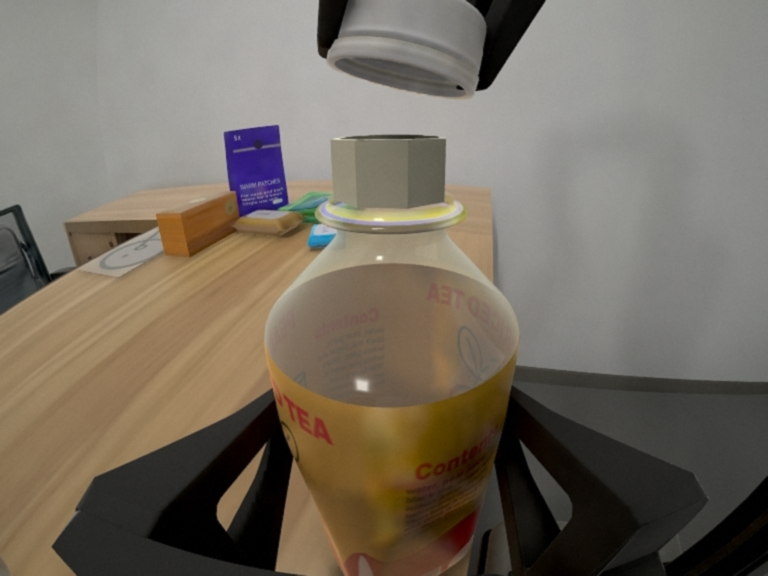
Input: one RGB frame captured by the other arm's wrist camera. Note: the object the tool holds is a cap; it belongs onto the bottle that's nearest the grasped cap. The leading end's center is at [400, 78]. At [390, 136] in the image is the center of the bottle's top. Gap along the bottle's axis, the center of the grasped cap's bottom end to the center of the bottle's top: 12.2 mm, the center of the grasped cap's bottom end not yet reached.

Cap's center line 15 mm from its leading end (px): [416, 13]
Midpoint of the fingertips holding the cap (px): [400, 71]
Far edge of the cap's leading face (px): [398, 89]
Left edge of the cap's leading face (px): [327, 64]
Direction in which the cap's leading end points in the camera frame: [-0.23, 0.89, 0.39]
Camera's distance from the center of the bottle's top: 7.3 cm
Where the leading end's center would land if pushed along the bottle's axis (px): [400, 136]

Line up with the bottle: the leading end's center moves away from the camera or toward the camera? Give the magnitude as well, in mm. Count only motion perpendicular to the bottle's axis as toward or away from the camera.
Can't tell exactly from this view: probably between 14 mm toward and 5 mm away. A closer look or another angle would help.

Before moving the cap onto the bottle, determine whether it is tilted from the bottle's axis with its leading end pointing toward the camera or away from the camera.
Toward

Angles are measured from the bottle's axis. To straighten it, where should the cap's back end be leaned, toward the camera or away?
It should be leaned toward the camera.

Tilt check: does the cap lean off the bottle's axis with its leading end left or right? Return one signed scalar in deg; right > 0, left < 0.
-14

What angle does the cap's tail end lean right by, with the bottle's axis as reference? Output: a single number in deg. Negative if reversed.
14
